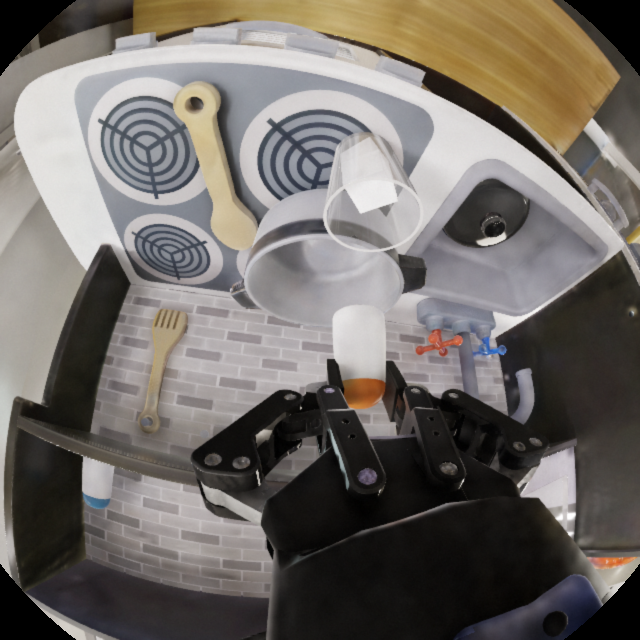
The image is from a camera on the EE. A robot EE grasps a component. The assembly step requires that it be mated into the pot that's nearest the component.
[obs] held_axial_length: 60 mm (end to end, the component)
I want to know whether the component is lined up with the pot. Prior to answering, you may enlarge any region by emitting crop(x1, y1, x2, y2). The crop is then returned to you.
crop(230, 90, 600, 460)
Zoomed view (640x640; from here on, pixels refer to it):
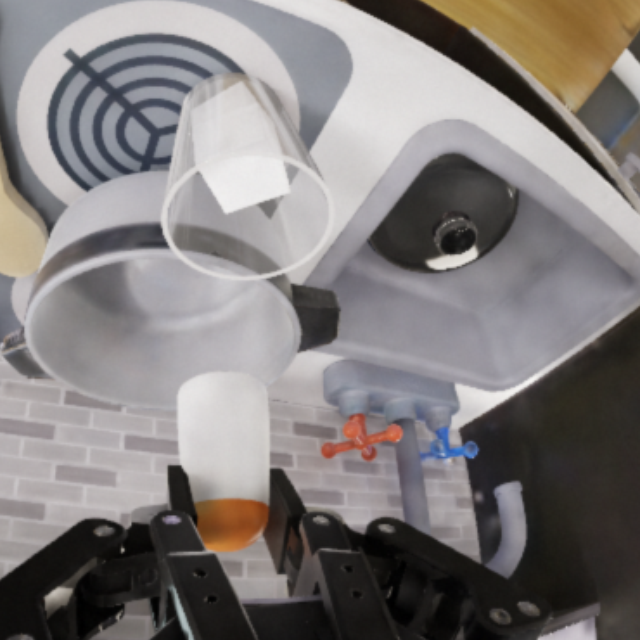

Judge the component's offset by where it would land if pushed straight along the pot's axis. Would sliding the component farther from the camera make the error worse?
No

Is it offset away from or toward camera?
Toward
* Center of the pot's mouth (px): (162, 351)
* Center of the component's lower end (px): (222, 392)
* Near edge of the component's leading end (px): (225, 369)
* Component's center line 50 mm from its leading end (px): (226, 522)
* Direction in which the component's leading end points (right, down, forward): [0.03, -0.88, 0.47]
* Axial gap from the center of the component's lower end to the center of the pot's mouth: 3.2 cm
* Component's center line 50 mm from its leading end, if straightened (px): (225, 522)
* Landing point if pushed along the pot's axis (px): (219, 325)
